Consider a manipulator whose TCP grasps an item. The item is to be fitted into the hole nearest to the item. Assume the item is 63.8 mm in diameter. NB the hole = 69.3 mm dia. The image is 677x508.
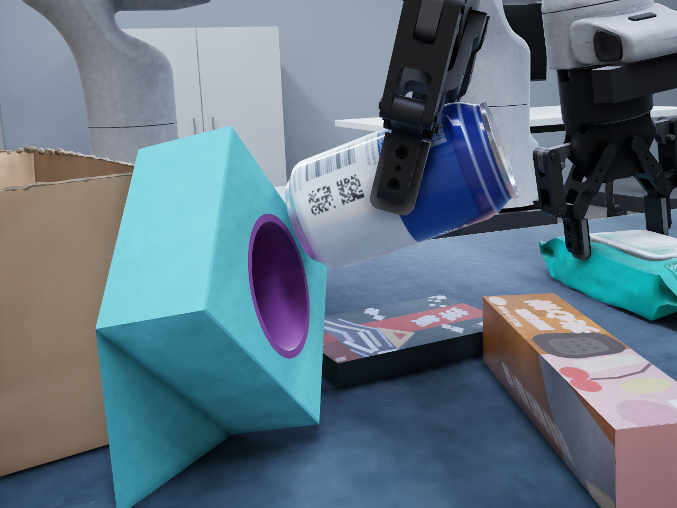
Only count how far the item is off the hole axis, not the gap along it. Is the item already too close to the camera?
No
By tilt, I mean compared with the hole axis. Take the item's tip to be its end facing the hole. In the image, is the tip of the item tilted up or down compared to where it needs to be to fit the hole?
down
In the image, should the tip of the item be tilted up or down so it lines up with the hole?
up
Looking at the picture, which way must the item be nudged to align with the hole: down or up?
Down
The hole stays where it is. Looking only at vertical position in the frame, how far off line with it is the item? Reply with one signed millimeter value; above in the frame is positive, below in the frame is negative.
+31.9 mm
